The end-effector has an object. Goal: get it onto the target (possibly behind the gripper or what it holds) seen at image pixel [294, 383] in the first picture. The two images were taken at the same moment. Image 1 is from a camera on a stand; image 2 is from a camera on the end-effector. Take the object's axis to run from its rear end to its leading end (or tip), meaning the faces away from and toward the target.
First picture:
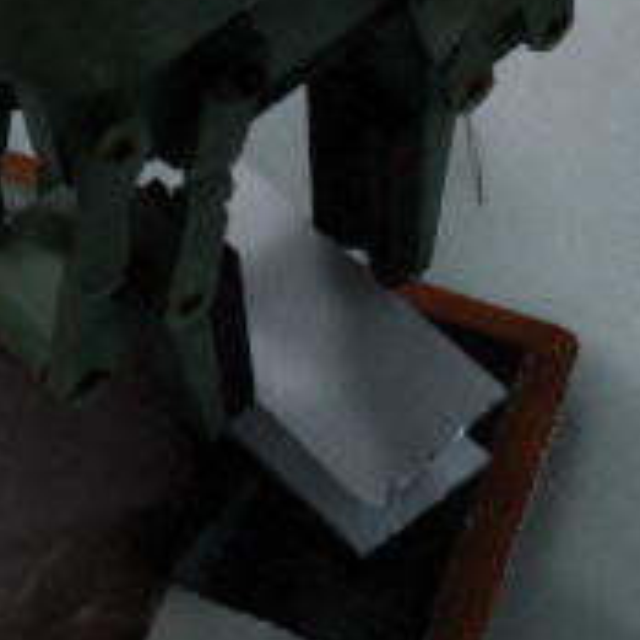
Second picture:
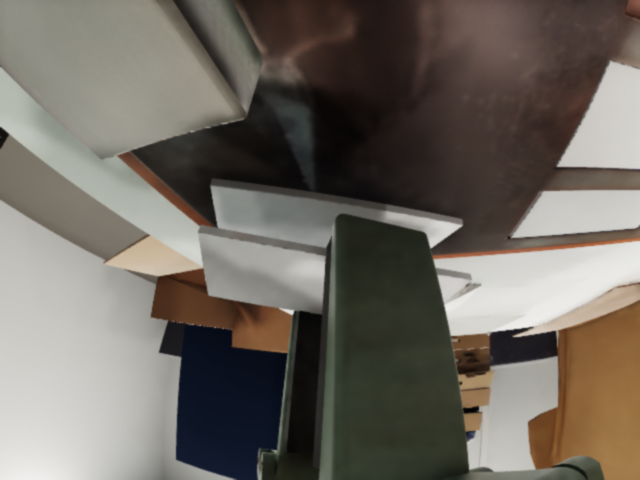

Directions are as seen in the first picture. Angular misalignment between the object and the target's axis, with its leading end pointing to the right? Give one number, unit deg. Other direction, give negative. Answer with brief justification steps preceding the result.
Leading end at [300, 325]
10 mm back along its center line: [298, 297]
If it were straight, that would be at [304, 289]
The difference has a component of 5.7 px to the left
At about 5.33 px/mm, that's 5.7 / 5.33 = 1.1 mm
Its rear end leans asin(1.1 / 10) = 6° that way, so its leading end points to the right
Answer: 6

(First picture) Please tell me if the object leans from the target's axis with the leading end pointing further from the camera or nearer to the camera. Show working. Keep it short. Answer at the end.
If it were straight, the object would be seen about 43° from end-on
It's seen about 32° from end-on
Its rear end leans 43 - 32 = 11° nearer to the camera, so its leading end points further from the camera
Answer: Further

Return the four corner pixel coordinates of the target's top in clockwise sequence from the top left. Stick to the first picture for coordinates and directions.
[108, 315], [237, 242], [493, 455], [362, 553]

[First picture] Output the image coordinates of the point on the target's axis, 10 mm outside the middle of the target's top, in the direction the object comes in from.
[298, 349]

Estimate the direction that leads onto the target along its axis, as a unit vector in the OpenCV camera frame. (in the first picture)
[-0.06, 0.73, 0.68]

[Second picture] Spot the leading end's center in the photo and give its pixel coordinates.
[332, 285]

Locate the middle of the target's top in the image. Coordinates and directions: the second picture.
[334, 232]

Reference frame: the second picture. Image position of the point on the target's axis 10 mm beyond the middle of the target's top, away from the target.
[333, 262]

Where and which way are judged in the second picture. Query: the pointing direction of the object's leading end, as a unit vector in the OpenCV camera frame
[0.04, -0.80, 0.60]

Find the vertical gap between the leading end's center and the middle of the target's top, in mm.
17.5

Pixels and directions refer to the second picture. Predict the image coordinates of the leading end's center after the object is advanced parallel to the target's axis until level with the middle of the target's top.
[333, 231]

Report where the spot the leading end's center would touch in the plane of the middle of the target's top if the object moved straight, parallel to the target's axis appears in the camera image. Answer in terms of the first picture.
[293, 385]
